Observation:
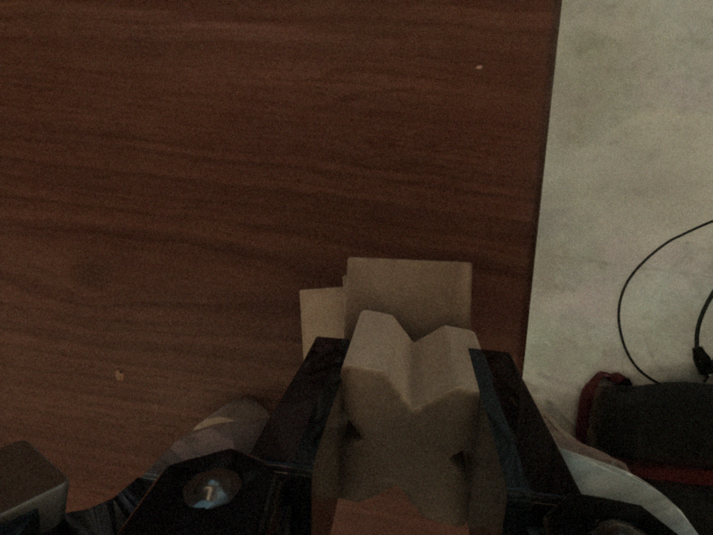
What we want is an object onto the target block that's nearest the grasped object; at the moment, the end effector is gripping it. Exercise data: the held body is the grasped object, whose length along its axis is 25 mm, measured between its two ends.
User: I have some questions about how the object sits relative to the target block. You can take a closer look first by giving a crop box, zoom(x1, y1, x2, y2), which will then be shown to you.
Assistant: zoom(210, 195, 550, 535)
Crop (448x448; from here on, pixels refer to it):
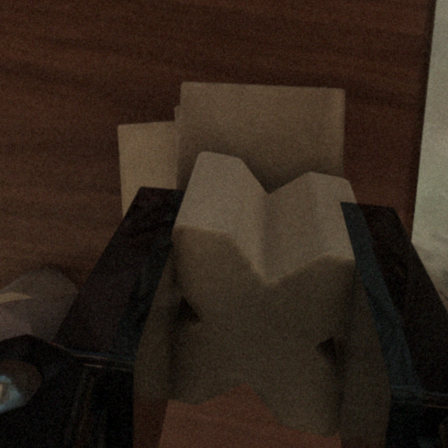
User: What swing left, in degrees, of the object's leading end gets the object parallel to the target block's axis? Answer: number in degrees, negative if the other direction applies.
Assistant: +3.9
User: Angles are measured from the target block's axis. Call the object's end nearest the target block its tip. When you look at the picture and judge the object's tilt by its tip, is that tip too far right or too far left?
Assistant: The tip is too far right.
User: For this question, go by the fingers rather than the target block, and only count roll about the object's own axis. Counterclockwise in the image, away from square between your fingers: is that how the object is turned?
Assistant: No
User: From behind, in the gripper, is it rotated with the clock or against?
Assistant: with
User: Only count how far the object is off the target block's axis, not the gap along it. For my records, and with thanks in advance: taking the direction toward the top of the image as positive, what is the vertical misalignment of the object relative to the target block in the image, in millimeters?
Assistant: -10.0 mm
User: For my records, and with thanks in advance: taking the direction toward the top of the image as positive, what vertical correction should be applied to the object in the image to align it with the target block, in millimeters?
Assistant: +10.0 mm
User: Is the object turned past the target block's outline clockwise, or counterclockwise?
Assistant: clockwise
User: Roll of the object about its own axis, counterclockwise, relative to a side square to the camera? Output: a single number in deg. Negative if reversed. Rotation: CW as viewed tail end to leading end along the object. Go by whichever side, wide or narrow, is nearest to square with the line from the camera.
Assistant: -9.3
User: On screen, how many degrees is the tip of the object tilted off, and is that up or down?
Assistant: 16.9°, up
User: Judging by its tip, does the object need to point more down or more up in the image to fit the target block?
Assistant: down
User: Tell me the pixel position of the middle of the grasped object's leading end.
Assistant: [259, 233]
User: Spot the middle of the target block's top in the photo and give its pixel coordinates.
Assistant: [259, 166]
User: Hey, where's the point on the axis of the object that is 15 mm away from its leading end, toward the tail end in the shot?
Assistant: [258, 286]
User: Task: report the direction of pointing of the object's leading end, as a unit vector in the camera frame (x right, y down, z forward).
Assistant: [0.13, -0.24, 0.96]
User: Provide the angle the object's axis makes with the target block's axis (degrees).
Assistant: 17.3
